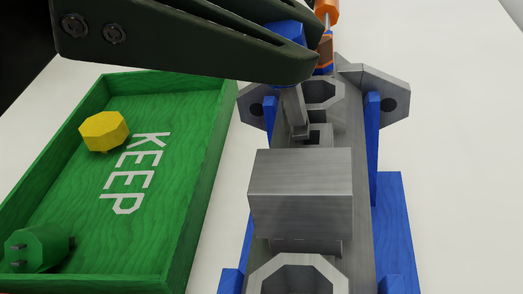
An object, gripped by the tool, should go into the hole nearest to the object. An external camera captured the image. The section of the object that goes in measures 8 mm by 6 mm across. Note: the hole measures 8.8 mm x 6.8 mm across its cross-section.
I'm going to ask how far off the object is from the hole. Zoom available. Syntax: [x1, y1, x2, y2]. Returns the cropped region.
[250, 80, 350, 180]
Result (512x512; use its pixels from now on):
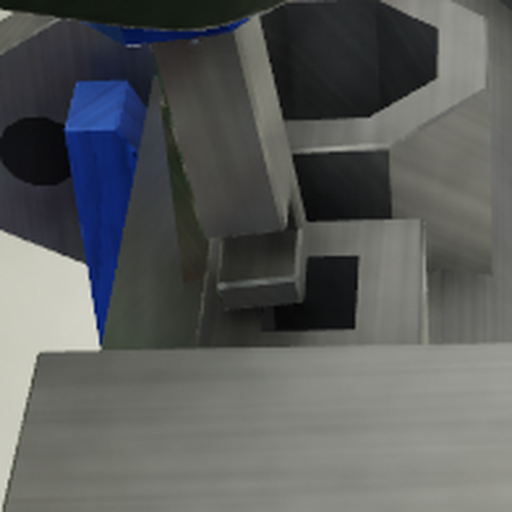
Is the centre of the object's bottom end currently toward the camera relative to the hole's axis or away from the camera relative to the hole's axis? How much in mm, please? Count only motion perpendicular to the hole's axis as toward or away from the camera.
Away, 1.3 mm
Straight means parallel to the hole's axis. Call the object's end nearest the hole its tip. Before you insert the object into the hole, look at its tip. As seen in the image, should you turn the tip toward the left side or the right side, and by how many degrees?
The left side, 6.5 degrees
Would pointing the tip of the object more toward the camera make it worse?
No
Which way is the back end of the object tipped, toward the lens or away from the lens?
Toward the lens
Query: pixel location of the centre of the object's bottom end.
[266, 271]
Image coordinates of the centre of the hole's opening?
[310, 293]
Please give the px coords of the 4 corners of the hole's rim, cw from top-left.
[268, 257], [359, 255], [355, 330], [260, 332]
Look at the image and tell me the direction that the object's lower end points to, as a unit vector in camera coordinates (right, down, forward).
[0.25, 0.72, 0.65]
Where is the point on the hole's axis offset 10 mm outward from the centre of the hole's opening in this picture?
[301, 180]
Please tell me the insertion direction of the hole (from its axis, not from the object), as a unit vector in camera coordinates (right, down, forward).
[0.14, 0.77, 0.62]
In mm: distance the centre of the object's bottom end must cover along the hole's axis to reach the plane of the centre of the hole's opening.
1.3 mm
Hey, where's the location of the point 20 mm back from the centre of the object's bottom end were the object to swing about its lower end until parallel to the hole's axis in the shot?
[243, 35]
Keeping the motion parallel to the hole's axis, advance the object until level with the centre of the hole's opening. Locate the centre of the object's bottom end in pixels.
[267, 286]
